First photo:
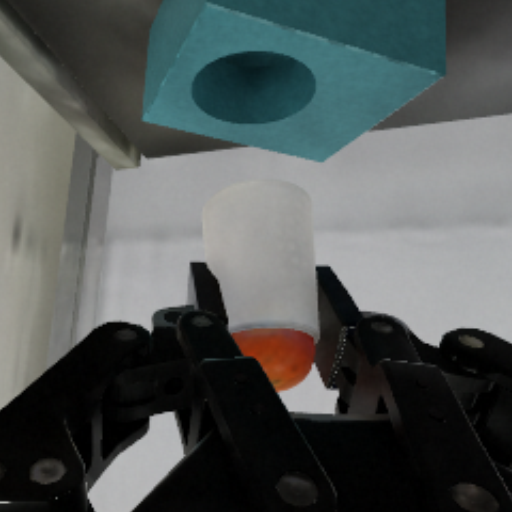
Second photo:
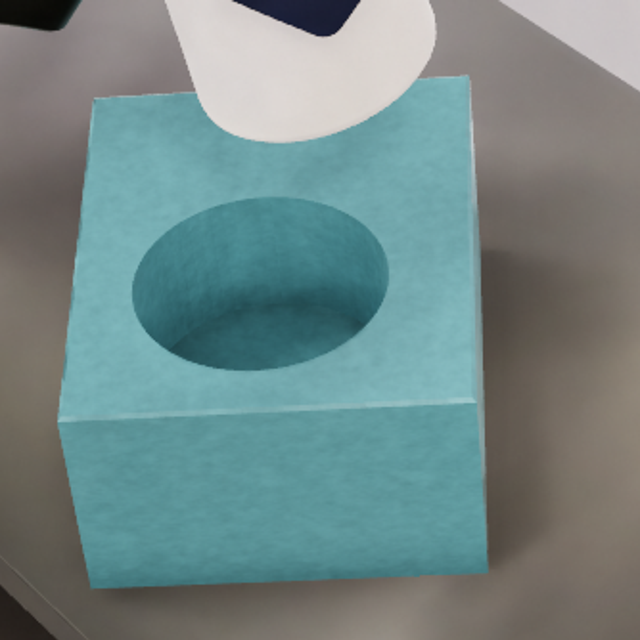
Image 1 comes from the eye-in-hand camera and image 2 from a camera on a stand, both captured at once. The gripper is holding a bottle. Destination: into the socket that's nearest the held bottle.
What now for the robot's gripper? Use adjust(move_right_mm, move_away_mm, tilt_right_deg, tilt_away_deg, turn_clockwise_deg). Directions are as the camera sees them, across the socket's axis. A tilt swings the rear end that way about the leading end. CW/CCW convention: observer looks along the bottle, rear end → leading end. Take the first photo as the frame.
adjust(-3.1, -13.8, -5, 11, 0)
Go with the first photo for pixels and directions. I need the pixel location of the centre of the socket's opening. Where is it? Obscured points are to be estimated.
(252, 91)
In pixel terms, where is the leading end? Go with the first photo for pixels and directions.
(256, 208)
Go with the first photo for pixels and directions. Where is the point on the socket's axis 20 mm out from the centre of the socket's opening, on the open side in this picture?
(248, 152)
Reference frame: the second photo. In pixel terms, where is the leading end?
(319, 65)
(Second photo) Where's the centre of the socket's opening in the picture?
(259, 281)
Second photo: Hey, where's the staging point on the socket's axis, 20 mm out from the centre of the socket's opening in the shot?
(246, 176)
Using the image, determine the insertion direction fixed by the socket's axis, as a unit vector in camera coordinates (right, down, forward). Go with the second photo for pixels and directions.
[0.13, 0.70, 0.70]
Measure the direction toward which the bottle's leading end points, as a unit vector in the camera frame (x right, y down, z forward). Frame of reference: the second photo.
[0.33, 0.68, 0.66]
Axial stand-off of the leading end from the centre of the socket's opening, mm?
32.1 mm
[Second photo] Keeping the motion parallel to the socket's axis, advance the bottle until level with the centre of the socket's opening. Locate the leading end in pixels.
(337, 237)
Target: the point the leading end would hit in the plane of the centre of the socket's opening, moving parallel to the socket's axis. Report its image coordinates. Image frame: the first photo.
(260, 116)
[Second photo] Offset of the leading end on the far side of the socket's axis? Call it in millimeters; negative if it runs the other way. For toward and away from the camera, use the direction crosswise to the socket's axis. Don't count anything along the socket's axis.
7.6
